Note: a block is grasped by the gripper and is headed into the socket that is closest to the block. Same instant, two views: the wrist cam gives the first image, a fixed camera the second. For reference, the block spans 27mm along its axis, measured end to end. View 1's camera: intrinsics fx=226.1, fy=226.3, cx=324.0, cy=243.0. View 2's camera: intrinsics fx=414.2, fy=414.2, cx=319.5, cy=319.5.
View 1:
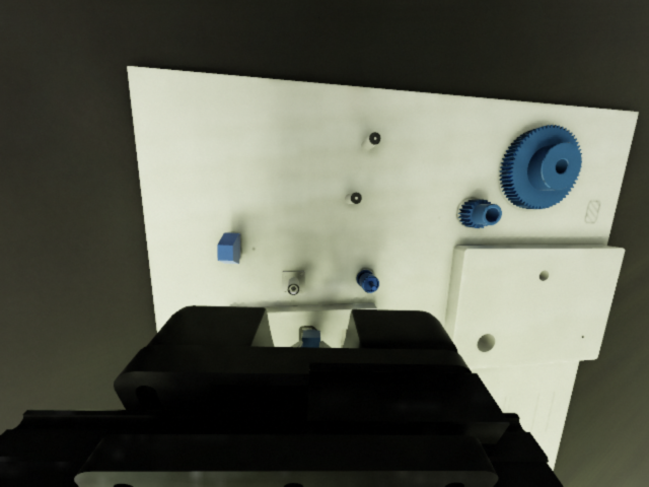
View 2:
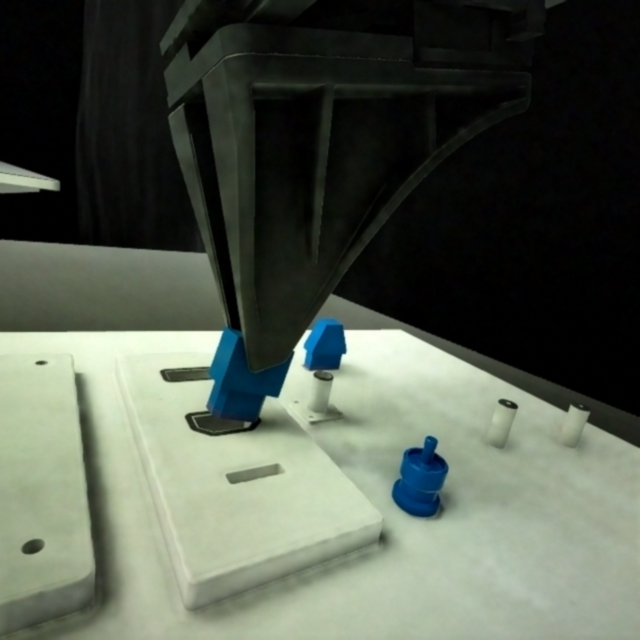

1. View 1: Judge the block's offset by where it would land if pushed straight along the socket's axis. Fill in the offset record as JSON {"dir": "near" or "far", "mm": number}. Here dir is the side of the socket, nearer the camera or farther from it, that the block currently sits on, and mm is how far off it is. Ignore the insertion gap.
{"dir": "near", "mm": 1.3}
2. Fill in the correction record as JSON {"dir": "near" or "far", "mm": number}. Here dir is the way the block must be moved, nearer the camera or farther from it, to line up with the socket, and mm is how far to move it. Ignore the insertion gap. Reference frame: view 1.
{"dir": "far", "mm": 1.3}
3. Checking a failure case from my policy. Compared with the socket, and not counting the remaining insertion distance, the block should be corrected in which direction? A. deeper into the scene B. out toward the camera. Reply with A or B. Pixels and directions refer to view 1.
A
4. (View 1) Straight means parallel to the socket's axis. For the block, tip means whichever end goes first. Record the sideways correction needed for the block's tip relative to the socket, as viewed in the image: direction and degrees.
Left, 3°
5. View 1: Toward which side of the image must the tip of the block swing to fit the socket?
Left
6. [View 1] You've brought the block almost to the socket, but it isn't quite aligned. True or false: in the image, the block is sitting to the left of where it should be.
False
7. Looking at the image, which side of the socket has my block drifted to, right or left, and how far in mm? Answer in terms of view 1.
Right, 2.0 mm
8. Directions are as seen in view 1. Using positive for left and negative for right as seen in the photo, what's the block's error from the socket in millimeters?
-2.0 mm
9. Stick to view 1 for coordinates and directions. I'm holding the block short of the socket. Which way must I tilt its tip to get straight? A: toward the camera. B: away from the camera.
A
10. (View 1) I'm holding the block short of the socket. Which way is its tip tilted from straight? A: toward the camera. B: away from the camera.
B
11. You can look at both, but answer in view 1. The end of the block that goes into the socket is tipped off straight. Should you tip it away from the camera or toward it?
toward
